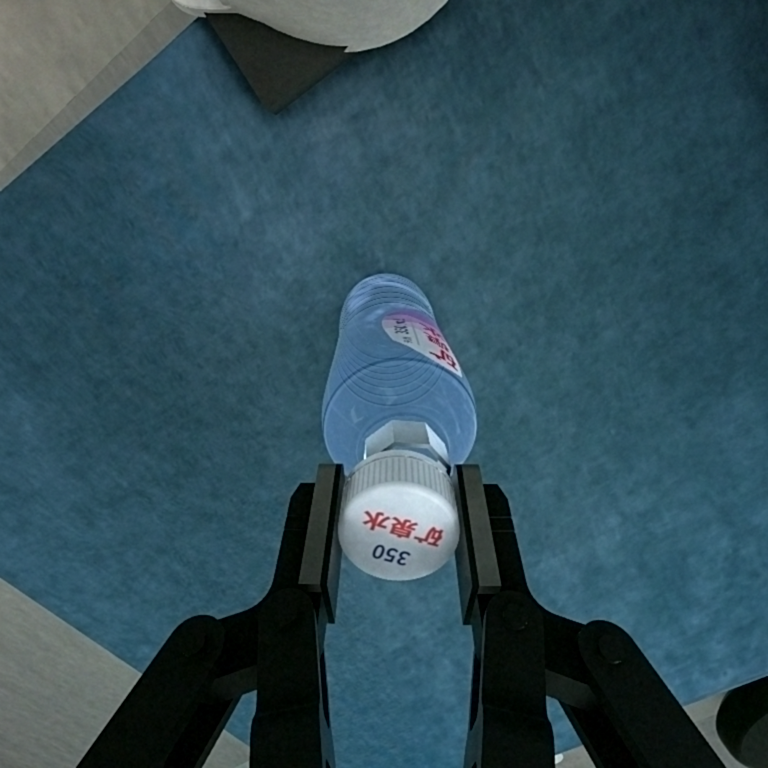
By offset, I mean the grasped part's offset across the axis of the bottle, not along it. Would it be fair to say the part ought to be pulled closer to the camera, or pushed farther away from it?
pulled
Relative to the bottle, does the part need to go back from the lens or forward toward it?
Forward toward the lens, 3.1 mm.
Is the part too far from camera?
Yes
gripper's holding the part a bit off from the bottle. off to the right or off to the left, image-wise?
to the left
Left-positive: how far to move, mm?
-3.1 mm
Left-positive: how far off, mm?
3.1 mm
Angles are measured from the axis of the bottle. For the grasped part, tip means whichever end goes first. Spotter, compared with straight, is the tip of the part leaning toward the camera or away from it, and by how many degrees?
Away from the camera, 2°
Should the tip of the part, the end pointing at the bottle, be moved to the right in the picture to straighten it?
No
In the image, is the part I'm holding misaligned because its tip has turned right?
Yes
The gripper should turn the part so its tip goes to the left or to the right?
So the tip goes to the left.
